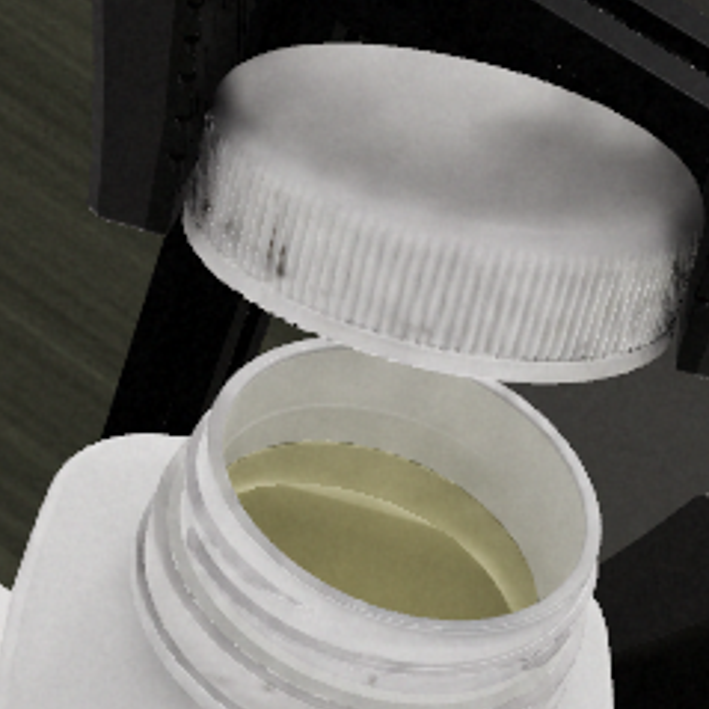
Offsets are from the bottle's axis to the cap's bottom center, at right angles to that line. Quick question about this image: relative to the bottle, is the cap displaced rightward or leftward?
It's displaced leftward.

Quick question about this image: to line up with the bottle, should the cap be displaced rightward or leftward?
It should be displaced rightward.

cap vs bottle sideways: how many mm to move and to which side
4.9 mm, right

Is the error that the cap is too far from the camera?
No

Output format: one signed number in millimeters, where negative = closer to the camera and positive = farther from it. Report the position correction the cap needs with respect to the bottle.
2.5

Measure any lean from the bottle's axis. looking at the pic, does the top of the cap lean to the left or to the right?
left

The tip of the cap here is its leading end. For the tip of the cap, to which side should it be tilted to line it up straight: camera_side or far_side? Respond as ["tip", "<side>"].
["tip", "far_side"]
